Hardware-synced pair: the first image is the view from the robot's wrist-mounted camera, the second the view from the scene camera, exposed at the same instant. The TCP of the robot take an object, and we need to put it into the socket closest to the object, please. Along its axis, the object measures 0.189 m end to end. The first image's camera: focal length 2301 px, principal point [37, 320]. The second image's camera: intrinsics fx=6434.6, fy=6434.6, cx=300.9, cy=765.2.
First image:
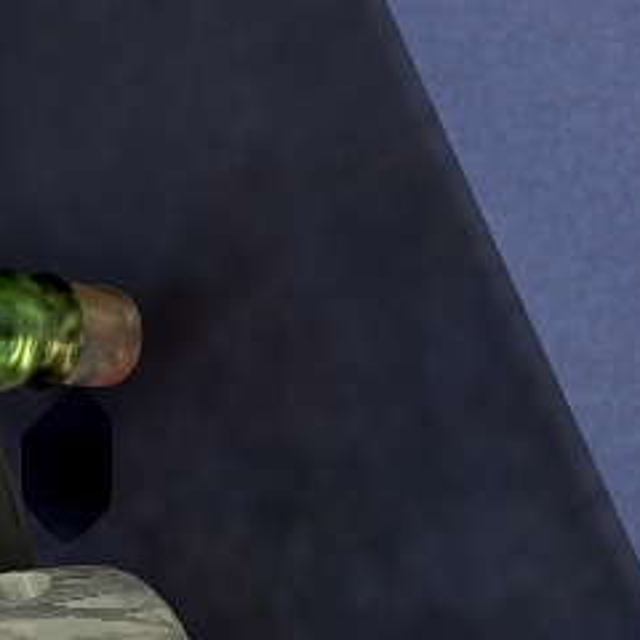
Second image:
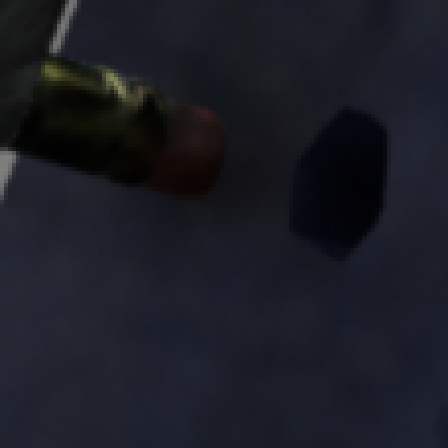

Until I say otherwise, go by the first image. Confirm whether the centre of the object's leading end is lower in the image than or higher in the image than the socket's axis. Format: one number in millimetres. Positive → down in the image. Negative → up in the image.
-8
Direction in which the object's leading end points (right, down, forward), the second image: [0.79, 0.20, 0.58]
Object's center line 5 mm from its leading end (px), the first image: [52, 332]
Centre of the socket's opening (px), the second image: [338, 189]
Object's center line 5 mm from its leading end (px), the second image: [140, 139]
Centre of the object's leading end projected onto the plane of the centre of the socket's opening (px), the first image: [151, 339]

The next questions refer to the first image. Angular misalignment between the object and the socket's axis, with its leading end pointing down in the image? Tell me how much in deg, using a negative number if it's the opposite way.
0
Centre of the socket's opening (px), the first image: [65, 460]
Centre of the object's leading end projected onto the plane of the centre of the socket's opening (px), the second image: [238, 170]
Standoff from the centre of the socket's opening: 3 mm
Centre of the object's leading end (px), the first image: [115, 337]

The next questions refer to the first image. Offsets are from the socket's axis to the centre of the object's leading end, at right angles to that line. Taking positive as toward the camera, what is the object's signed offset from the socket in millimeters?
+8 mm

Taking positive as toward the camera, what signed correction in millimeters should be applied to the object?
-8 mm
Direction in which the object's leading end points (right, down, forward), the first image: [0.79, 0.06, 0.61]

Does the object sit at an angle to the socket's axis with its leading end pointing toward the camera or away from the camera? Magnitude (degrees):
Away, 1°

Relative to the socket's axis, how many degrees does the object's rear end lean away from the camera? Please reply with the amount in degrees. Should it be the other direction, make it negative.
-1
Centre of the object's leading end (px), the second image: [202, 159]
